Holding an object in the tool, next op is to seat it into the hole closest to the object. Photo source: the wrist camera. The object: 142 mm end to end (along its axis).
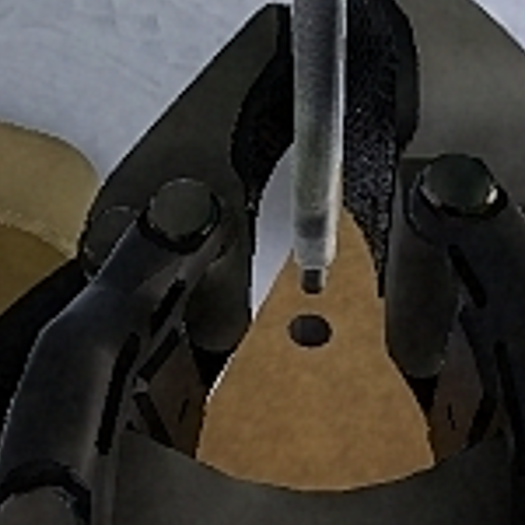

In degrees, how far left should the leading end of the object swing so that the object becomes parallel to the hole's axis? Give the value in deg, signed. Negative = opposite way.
1

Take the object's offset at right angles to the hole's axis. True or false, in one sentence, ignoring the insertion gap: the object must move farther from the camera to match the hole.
True, it must move farther from the camera.

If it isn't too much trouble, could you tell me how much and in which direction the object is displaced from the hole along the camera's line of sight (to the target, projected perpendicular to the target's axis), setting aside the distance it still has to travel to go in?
3.8 mm toward the camera

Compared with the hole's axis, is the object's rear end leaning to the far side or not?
no
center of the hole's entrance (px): (310, 330)
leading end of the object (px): (312, 283)
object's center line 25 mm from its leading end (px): (315, 208)
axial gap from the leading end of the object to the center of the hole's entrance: 18.6 mm
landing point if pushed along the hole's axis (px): (308, 342)
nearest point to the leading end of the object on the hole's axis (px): (314, 272)
